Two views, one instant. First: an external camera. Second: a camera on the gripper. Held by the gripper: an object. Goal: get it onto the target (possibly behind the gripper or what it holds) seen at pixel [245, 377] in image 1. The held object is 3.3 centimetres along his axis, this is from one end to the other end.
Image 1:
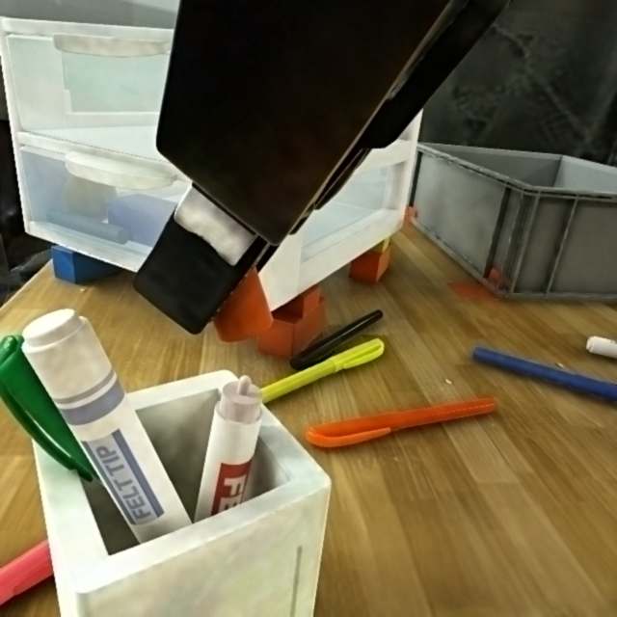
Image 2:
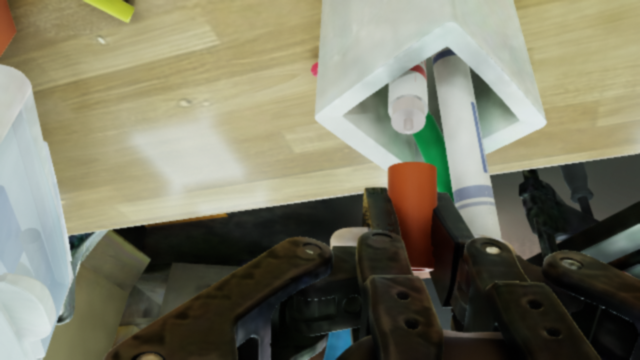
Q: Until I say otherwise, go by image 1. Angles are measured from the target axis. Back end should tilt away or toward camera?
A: toward
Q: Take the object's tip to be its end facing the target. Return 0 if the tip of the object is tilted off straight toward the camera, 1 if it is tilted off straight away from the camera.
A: 0
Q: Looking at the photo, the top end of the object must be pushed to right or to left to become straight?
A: right
